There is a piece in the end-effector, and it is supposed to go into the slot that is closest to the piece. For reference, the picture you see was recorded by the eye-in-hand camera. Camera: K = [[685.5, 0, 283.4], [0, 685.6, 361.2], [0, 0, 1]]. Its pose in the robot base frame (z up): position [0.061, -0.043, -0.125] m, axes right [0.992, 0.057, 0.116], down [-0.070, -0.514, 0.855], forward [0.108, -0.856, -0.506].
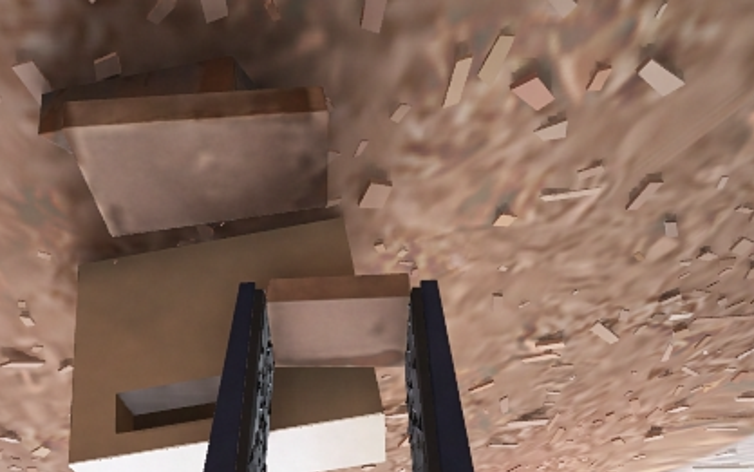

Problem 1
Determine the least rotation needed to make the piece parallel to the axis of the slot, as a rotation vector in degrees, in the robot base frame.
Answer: [13, 3, 1]
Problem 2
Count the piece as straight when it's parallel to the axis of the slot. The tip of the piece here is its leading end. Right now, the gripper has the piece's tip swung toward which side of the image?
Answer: Left
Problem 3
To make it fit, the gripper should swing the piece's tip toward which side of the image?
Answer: Right
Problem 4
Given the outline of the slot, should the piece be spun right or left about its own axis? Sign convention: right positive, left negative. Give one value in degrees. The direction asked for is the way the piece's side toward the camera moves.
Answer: +10
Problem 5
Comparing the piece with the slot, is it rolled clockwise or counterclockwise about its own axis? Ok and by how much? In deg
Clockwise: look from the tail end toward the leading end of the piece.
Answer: 10 degrees clockwise
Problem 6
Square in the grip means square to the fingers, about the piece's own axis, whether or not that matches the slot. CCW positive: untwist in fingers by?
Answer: +2°
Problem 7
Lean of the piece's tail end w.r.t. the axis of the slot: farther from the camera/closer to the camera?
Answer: Farther
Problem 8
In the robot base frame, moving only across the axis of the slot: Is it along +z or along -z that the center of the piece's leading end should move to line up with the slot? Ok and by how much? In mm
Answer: 2.1 mm +z
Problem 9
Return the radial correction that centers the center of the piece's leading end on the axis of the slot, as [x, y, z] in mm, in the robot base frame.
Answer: [-41.3, -8.2, 2.1]
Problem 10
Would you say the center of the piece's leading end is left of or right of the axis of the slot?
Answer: Right
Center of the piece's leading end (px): (339, 357)
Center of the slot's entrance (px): (184, 401)
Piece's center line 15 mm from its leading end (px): (334, 314)
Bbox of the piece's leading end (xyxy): [274, 344, 405, 370]
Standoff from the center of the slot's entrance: 5.7 mm
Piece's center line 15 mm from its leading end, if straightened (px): (335, 325)
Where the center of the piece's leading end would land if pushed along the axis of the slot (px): (341, 368)
